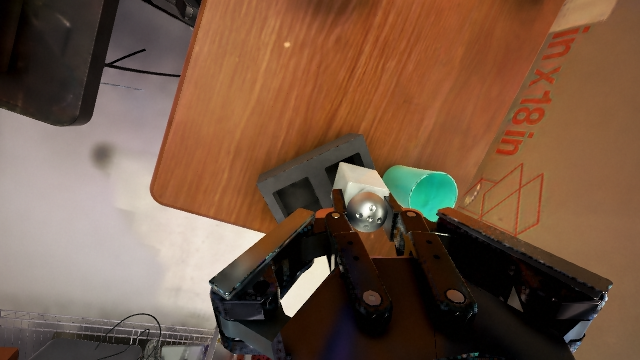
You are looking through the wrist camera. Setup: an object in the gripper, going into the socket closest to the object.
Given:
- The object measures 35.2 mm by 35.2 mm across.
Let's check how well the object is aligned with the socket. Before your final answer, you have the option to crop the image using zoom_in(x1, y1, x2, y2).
zoom_in(290, 90, 440, 240)
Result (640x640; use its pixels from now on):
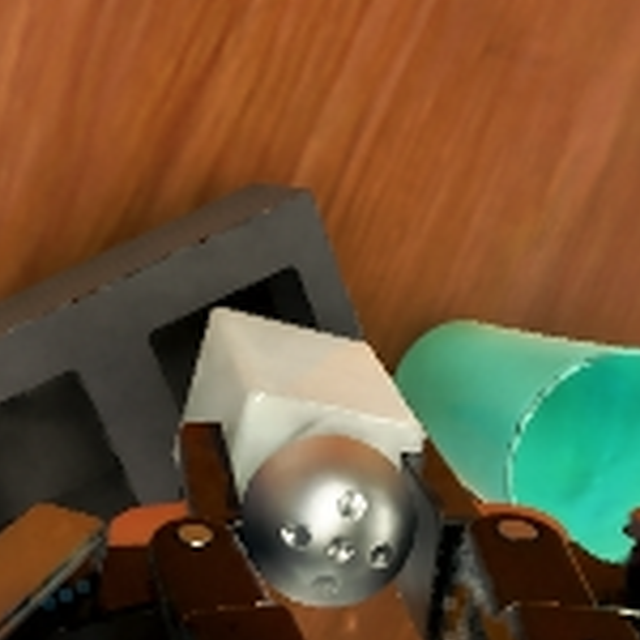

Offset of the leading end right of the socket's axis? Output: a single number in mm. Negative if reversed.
2.5

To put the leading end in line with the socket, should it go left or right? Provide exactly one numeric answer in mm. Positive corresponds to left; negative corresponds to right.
2.5

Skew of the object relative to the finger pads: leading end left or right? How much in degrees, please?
Right, 1°

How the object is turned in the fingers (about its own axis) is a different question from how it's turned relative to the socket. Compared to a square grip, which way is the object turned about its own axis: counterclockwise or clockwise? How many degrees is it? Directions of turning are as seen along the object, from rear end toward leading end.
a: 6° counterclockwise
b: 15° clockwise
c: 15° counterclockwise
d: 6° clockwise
b

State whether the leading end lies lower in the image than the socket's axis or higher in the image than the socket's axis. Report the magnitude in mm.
Lower, 5.3 mm

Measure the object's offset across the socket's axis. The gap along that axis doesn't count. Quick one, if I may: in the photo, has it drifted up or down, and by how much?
Down, 5.3 mm

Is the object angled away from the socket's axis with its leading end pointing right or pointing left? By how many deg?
Right, 12°

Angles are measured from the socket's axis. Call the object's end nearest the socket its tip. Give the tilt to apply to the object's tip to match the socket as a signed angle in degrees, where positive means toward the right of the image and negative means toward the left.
-12°

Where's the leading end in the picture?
[269, 401]

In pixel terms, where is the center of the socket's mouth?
[250, 371]

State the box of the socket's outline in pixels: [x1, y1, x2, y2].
[145, 263, 349, 476]

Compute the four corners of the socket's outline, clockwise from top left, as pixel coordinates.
[145, 333], [295, 263], [349, 407], [207, 476]

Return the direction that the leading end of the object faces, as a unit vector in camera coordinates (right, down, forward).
[0.02, -0.24, 0.97]

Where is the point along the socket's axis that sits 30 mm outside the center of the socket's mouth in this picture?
[298, 406]

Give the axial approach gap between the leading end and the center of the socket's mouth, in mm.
6.4 mm

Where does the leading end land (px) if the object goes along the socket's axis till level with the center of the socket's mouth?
[260, 394]
